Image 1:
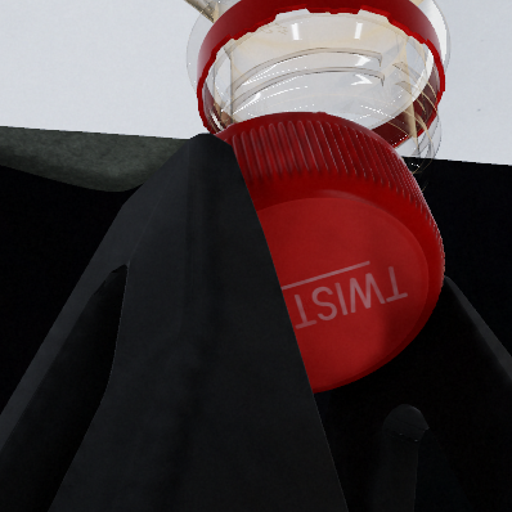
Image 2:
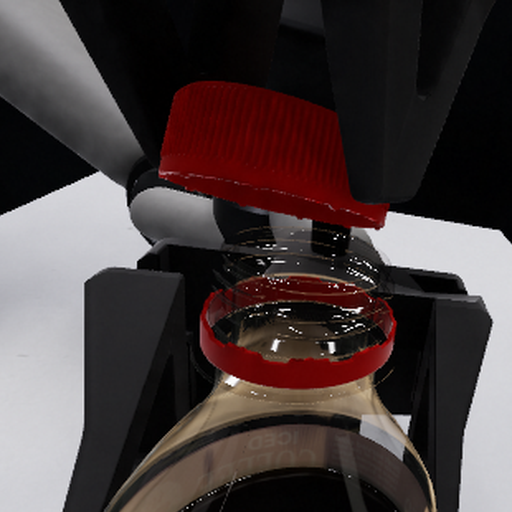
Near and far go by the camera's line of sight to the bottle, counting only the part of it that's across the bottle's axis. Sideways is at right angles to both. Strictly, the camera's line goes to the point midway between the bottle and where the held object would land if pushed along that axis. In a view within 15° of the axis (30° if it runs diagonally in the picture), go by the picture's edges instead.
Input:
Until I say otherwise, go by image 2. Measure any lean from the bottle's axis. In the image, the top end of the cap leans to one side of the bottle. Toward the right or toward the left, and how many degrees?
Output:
Toward the right, 5°

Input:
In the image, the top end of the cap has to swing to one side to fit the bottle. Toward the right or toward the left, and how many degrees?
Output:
Toward the left, 5°

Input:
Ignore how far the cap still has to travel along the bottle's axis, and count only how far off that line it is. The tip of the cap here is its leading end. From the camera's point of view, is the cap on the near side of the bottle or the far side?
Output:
The near side.

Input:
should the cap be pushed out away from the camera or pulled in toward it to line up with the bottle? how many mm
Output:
pushed out away from the camera, 0.7 mm

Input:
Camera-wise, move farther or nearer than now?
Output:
Farther

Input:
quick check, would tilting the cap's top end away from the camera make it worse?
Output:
yes

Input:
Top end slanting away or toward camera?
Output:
away

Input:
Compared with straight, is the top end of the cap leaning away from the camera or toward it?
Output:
Away

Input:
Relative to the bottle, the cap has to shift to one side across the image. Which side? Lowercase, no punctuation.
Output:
right

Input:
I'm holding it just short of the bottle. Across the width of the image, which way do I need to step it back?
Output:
To the right.

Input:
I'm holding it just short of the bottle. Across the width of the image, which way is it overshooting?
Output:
To the left.
